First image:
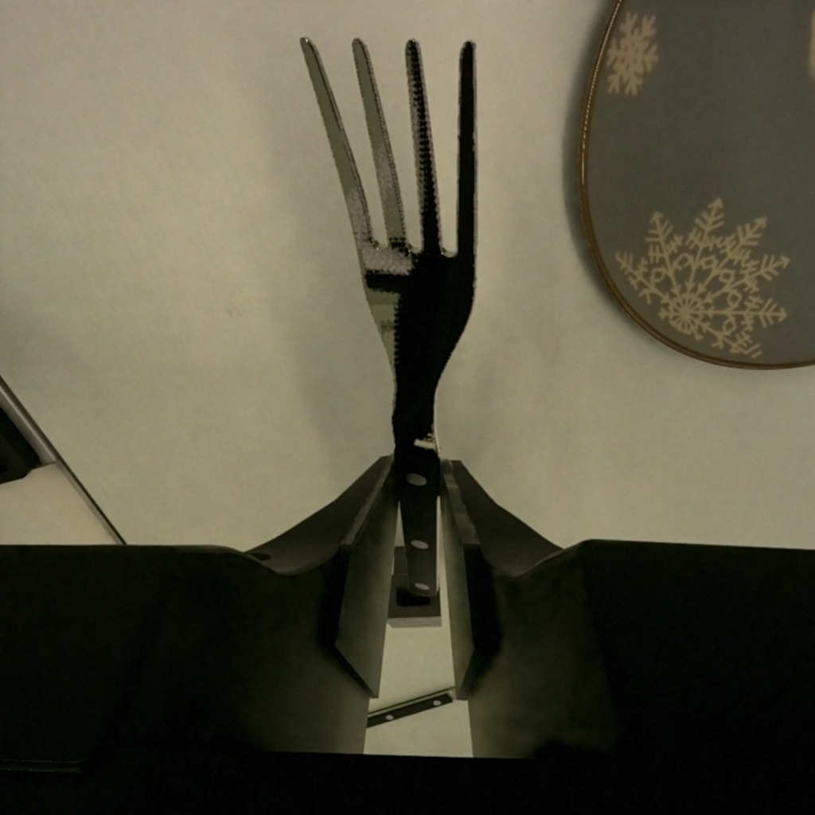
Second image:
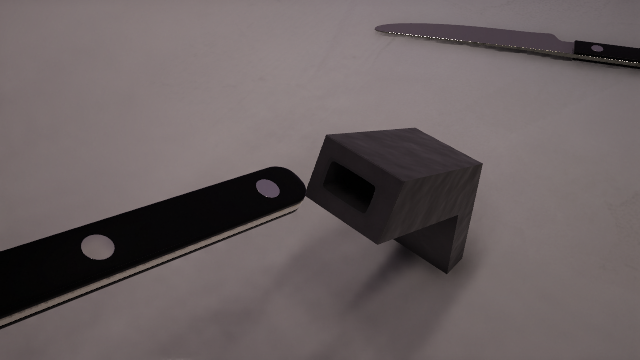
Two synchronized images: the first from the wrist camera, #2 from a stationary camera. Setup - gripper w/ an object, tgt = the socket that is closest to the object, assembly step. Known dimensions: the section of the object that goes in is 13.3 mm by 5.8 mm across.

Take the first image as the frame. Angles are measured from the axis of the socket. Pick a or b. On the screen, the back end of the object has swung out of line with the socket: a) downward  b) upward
b

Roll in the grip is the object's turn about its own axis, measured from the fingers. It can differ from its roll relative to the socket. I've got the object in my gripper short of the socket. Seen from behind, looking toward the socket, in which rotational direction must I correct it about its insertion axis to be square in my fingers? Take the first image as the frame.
Counter-clockwise

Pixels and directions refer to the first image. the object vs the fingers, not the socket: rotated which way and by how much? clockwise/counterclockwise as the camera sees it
clockwise, 13°

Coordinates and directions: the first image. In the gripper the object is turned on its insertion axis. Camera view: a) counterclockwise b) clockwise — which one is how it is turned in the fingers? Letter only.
b

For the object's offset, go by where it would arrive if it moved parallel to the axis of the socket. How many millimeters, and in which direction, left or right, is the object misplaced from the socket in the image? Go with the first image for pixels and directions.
6 mm, right

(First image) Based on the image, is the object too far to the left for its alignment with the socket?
No

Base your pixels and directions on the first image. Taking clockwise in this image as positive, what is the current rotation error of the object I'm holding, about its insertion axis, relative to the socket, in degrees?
+15°

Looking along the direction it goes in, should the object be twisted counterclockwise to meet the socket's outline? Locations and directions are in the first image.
Yes.

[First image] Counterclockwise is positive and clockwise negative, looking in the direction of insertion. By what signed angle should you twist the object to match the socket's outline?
+15°
